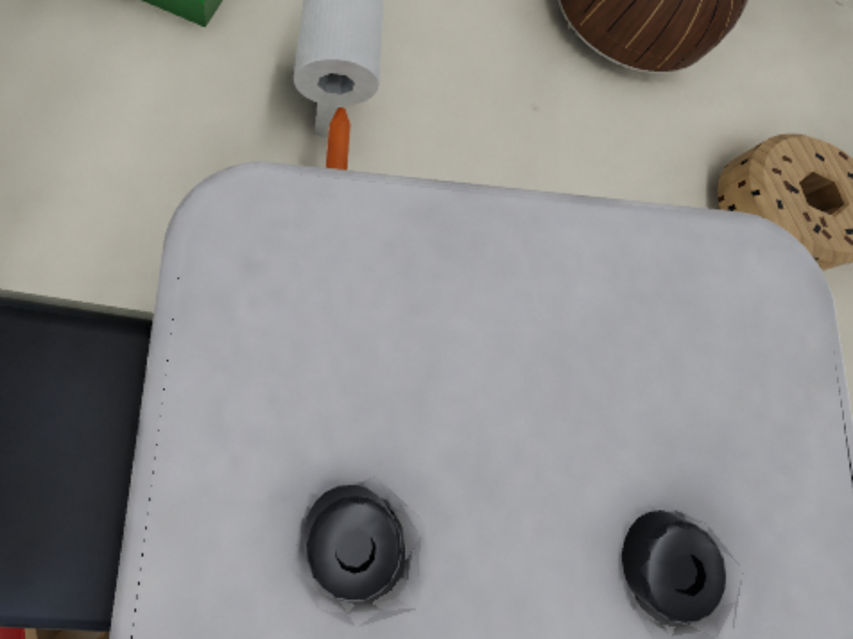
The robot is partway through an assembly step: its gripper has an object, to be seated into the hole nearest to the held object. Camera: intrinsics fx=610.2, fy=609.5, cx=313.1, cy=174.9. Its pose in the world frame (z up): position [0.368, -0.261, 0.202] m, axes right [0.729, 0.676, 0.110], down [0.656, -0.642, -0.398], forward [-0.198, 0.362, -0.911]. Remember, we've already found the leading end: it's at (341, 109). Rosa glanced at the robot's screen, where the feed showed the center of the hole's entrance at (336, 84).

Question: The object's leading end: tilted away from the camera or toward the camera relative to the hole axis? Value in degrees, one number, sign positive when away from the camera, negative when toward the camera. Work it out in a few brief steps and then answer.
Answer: If it were straight, the object would be seen about 60° from end-on
It's seen about 60° from end-on
Its rear end leans 60 - 60 = 0°
Answer: 0

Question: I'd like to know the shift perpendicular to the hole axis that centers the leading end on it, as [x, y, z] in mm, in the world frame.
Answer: [-1.9, -1.5, 1.6]

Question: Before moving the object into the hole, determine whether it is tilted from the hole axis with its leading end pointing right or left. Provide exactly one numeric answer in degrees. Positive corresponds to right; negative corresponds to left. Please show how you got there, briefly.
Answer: Leading end at (341, 109)
10 mm back along its center line: (338, 137)
If it were straight, that would be at (338, 137)
The difference has a component of 0.1 px right
At about 3.24 px/mm, that's 0.1 / 3.24 = 0.0 mm
Its rear end leans asin(0.0 / 10) = 0° that way
Answer: 0

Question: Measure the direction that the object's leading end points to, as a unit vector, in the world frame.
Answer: [-0.61, 0.79, 0.01]

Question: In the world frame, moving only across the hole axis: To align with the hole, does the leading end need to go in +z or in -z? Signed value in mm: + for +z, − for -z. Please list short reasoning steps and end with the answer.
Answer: Move right ≈ -2.3 mm, along [0.79, 0.61, 0.10]
Move away from the camera ≈ -1.8 mm, along [0.08, 0.06, -0.99]
z: -2.3 × 0.1 + -1.8 × -0.99 = 1.6 mm
Answer: +1.6

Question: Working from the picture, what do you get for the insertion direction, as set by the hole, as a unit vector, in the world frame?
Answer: [-0.61, 0.79, 0.00]
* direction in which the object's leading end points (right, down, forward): [0.09, -0.91, 0.40]
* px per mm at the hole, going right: 3.1
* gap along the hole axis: 8.0 mm
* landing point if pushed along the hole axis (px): (342, 87)
